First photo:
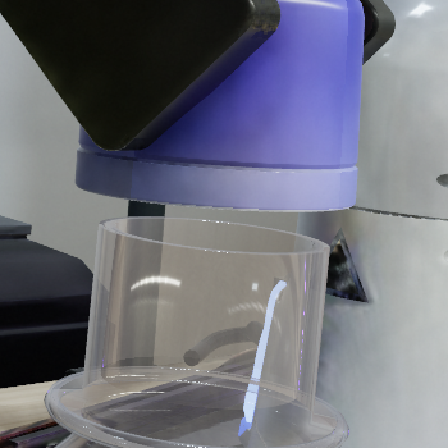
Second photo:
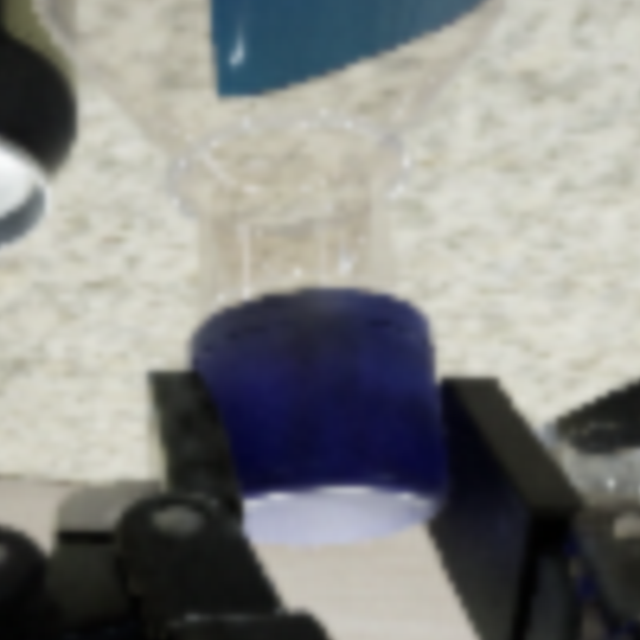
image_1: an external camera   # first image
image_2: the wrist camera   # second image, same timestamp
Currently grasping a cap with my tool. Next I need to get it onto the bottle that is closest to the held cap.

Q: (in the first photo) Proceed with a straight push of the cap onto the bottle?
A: Yes. It's lined up and straight, so push it straight on.
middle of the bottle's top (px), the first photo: (214, 234)
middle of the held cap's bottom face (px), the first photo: (214, 194)
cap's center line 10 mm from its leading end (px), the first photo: (220, 103)
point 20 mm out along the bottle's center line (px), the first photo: (232, 51)
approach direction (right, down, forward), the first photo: [-0.10, 1.00, 0.00]
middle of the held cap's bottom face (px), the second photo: (307, 339)
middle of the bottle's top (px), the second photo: (299, 310)
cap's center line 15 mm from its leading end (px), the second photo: (317, 451)
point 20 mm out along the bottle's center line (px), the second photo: (312, 460)
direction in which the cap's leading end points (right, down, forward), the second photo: [-0.01, -0.91, 0.42]
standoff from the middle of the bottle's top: 4.3 mm
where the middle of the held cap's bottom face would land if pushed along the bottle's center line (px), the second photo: (304, 308)
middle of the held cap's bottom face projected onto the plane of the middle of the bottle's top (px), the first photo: (210, 233)
